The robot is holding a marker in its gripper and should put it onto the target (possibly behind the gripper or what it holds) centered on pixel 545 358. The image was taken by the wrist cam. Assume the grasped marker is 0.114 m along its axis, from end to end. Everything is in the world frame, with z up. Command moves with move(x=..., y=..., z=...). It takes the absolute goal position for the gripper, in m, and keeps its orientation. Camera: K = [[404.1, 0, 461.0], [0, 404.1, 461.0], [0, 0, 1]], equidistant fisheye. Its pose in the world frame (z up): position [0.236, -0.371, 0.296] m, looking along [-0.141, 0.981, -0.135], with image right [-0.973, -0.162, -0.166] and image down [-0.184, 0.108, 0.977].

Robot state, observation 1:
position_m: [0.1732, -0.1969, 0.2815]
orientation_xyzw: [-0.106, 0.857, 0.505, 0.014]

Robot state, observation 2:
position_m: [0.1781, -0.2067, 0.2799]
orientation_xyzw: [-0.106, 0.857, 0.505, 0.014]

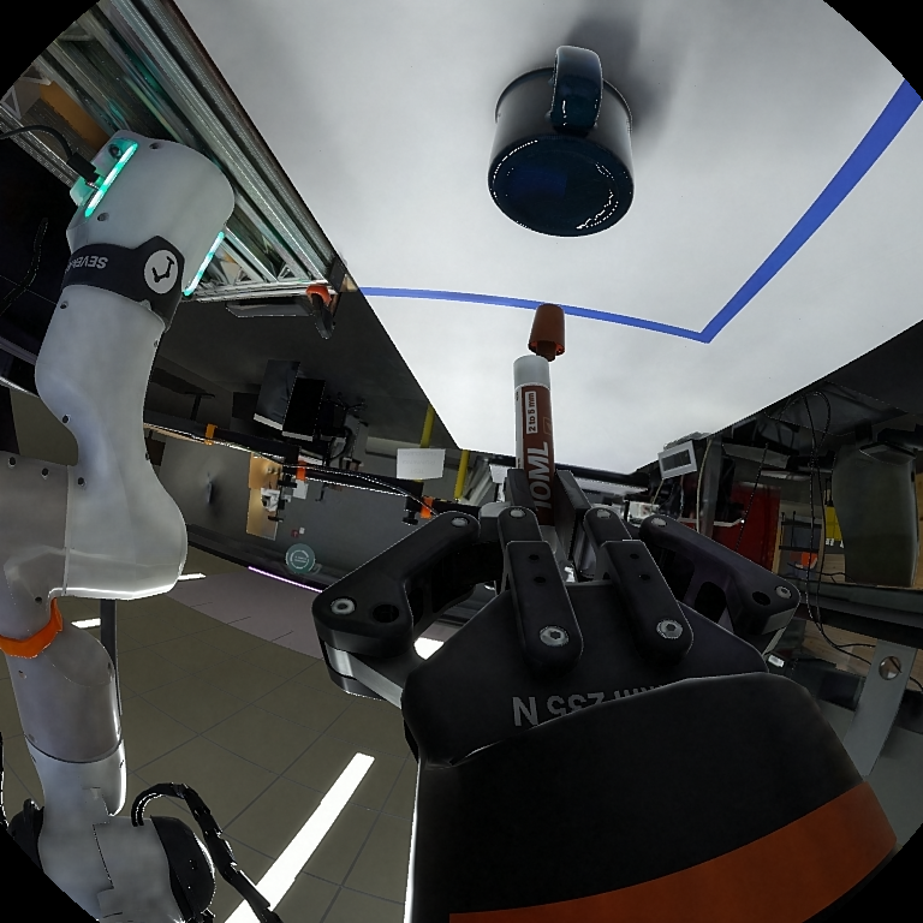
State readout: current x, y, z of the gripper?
[0.1781, -0.2067, 0.2799]

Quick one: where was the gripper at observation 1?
[0.1732, -0.1969, 0.2815]

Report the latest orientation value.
[-0.106, 0.857, 0.505, 0.014]
